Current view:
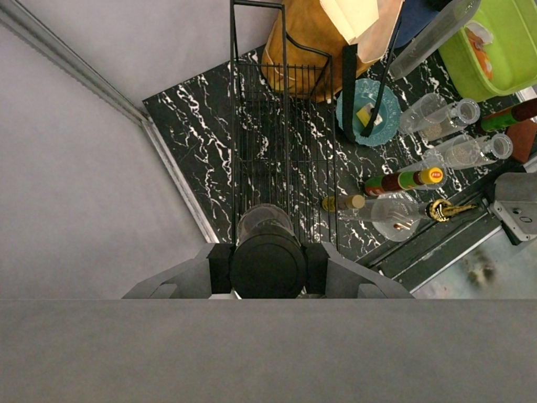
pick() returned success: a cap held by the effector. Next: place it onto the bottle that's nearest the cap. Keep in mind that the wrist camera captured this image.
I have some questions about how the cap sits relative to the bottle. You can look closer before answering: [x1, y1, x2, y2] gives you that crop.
[190, 170, 330, 310]
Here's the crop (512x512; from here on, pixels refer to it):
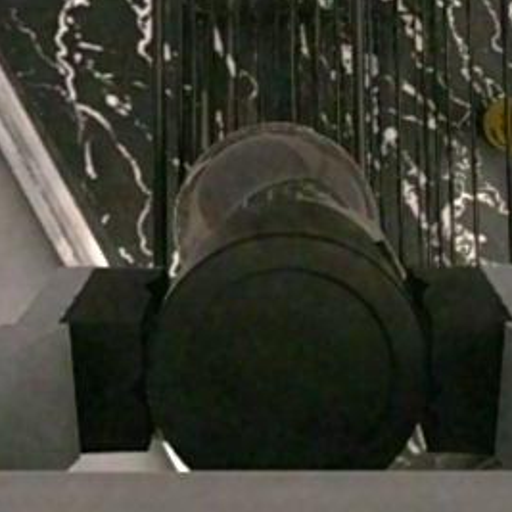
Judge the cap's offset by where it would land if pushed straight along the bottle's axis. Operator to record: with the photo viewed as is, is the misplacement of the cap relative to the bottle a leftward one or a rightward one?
Leftward
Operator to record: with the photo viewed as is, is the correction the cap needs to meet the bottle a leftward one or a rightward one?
Rightward
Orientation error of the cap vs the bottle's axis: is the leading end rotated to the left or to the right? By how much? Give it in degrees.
right, 6 degrees
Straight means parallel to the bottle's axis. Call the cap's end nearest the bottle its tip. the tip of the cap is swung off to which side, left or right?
right
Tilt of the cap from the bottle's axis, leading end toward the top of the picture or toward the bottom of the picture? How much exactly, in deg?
up, 6 degrees
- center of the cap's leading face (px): (288, 304)
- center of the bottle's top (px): (322, 294)
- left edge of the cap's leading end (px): (179, 303)
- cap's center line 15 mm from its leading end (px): (287, 345)
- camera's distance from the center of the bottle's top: 10.8 cm
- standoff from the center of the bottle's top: 6 mm
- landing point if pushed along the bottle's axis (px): (284, 295)
